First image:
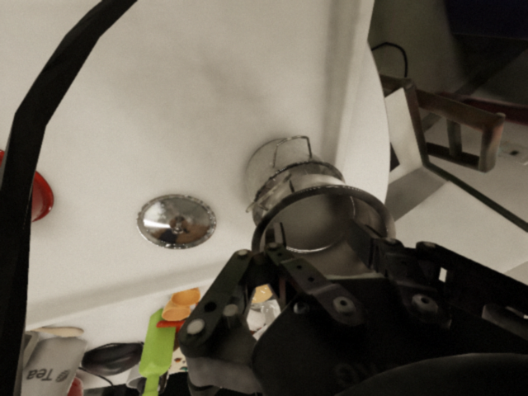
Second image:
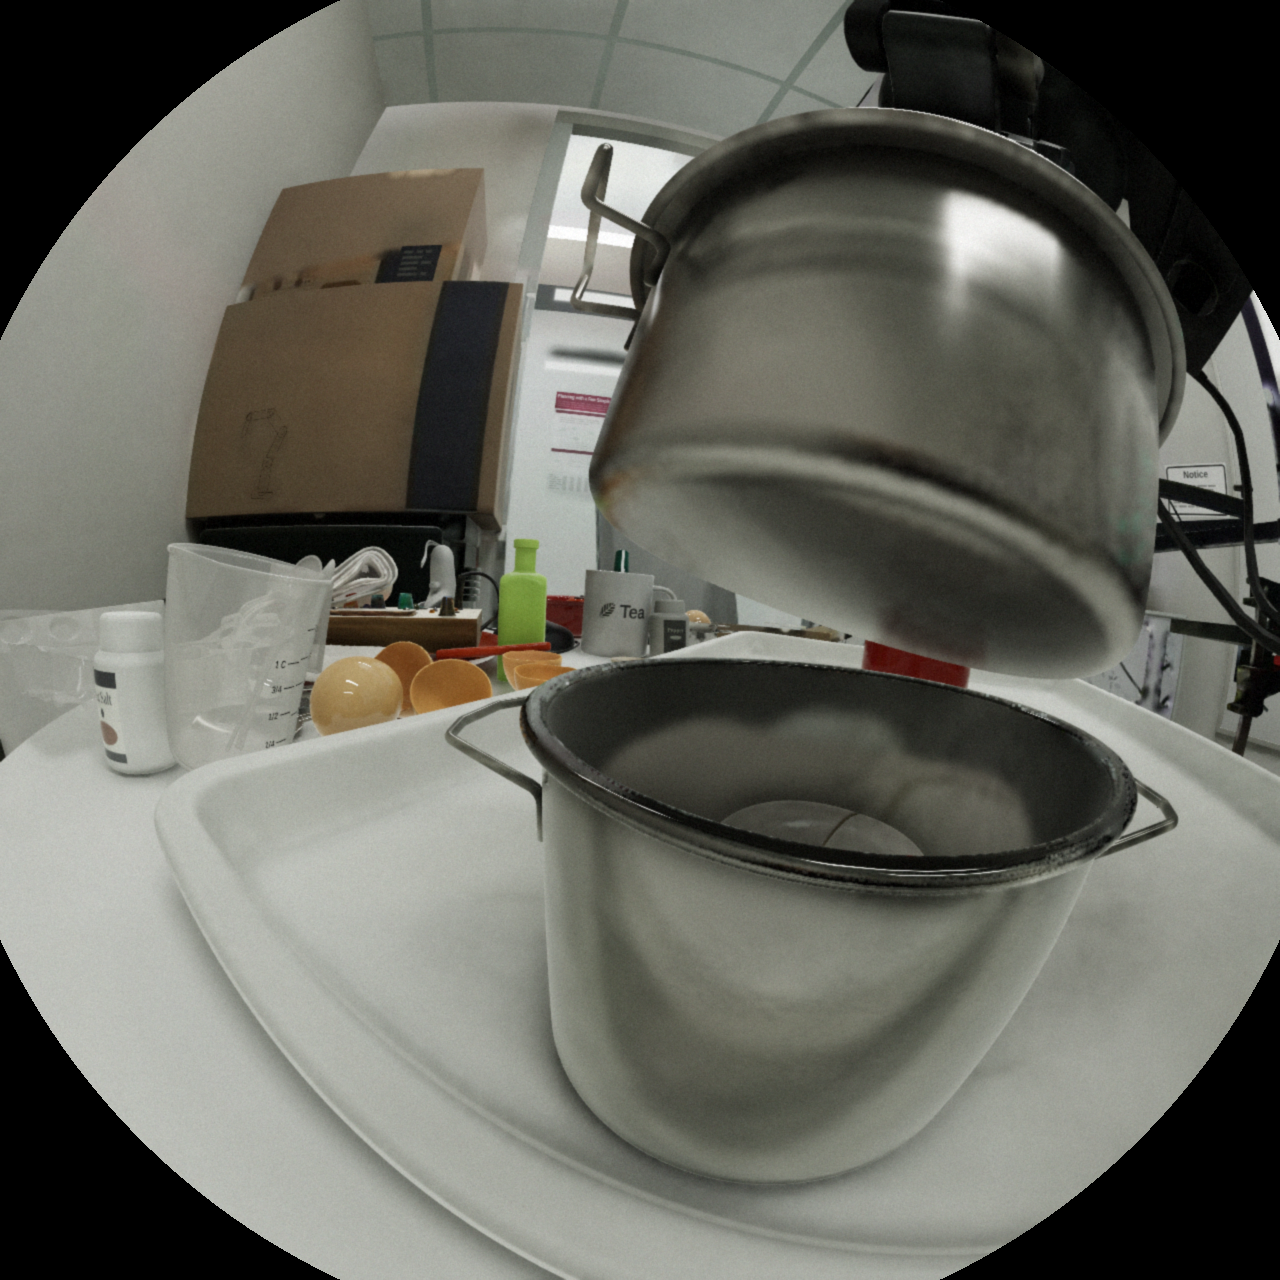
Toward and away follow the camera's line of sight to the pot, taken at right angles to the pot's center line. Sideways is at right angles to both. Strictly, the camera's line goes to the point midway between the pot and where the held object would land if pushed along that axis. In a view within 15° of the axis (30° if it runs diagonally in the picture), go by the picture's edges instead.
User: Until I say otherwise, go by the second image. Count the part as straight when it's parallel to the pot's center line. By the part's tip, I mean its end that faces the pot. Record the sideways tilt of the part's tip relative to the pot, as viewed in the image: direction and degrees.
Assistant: Left, 11.1°

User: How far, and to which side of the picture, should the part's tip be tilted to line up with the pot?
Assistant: 11.1° to the right

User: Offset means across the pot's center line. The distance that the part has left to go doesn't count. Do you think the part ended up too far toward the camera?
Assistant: Yes

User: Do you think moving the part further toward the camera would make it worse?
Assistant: Yes

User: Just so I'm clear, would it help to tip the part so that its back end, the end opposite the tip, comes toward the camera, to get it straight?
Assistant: Yes

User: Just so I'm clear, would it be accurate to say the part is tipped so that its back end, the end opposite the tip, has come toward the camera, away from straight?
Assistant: No
